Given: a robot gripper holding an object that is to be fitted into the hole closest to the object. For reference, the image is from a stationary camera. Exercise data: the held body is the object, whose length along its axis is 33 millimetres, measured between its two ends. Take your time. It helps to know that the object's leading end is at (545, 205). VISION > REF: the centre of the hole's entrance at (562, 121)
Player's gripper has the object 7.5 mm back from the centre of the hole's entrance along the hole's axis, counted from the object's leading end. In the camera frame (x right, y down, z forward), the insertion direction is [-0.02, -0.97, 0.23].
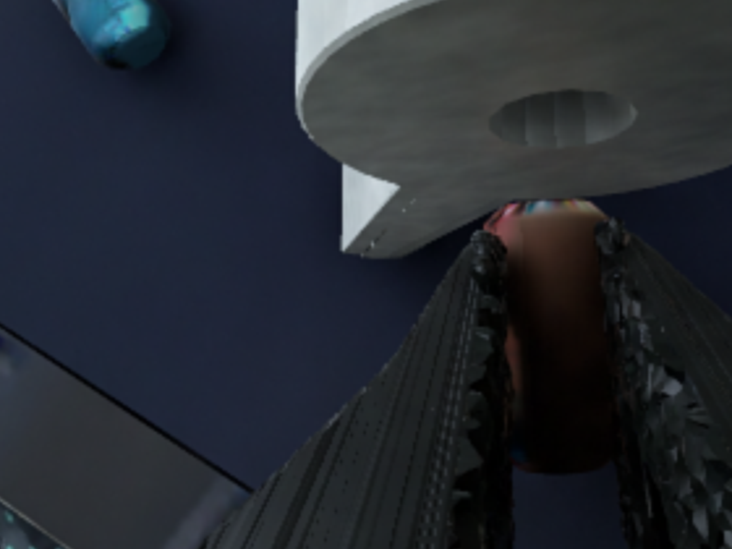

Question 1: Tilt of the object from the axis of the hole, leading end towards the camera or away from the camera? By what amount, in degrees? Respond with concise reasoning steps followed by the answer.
If it were straight, the object would be seen about 73° from end-on
It's seen about 84° from end-on
Its back end leans 84 - 73 = 11° away from the camera, so its leading end points towards the camera
So: 11° towards
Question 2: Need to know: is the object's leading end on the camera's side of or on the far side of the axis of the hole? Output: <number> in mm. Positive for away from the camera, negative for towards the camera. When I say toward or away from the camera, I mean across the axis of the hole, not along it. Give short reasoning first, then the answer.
Leading end at (545, 205), hole at (562, 121)
Gap along the axis ≈ 7.5 mm
Pushed straight in, it lands at (542, 149)
Its miss has a component of 26.6 px away from the camera
Scale that way ≈ 3.02 px/mm
Offset = 26.6 / 3.02 = 8.8 mm
So: 8.8
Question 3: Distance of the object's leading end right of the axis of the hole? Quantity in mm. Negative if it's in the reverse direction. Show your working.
Leading end at (545, 205), hole at (562, 121)
Gap along the axis ≈ 7.5 mm
Pushed straight in, it lands at (542, 149)
Its miss has a component of 20.9 px left
Scale that way ≈ 8.1 px/mm
Offset = 20.9 / 8.1 = 2.6 mm
So: -2.6
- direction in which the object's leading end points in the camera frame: [-0.05, -1.00, 0.04]
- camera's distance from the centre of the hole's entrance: 9.9 cm
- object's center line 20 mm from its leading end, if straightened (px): (553, 361)
